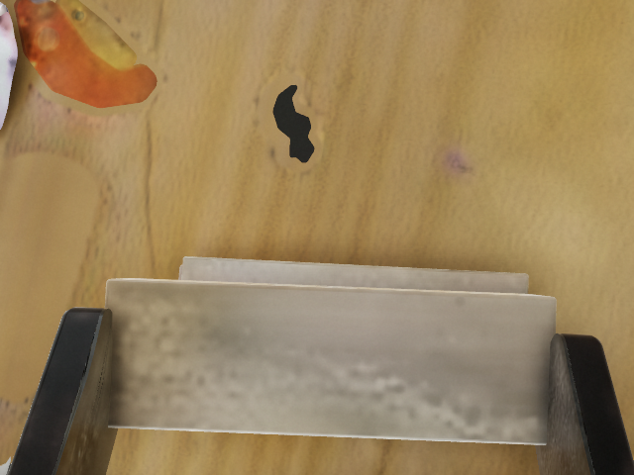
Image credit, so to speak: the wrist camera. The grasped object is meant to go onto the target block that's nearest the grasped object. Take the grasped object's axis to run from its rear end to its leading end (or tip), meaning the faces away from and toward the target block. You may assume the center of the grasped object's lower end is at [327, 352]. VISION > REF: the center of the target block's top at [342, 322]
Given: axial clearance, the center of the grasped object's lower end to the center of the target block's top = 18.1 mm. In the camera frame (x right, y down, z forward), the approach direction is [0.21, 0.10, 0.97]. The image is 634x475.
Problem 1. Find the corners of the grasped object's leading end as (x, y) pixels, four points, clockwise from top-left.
[128, 277], [531, 293], [527, 426], [121, 410]
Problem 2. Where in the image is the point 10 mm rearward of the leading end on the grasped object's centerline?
[328, 358]
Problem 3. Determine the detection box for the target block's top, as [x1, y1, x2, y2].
[172, 254, 530, 398]
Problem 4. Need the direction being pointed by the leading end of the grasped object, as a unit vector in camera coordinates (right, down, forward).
[0.00, 0.05, 1.00]
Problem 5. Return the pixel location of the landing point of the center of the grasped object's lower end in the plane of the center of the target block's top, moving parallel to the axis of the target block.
[343, 346]
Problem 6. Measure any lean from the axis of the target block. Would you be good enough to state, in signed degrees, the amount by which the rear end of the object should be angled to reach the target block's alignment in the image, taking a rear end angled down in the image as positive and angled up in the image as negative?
-3°
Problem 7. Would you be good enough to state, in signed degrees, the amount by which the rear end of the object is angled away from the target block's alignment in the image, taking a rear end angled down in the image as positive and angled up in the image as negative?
+3°
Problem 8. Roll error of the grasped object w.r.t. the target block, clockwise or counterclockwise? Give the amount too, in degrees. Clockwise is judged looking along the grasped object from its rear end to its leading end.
Counterclockwise, 1°
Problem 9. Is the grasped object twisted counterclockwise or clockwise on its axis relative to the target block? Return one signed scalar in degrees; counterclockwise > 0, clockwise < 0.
1
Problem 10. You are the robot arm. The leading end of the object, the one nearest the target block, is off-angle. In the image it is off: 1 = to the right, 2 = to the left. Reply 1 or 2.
2
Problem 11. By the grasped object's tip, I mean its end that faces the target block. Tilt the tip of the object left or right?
Right
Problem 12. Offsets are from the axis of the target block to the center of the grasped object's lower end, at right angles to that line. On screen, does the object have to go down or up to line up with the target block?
Up
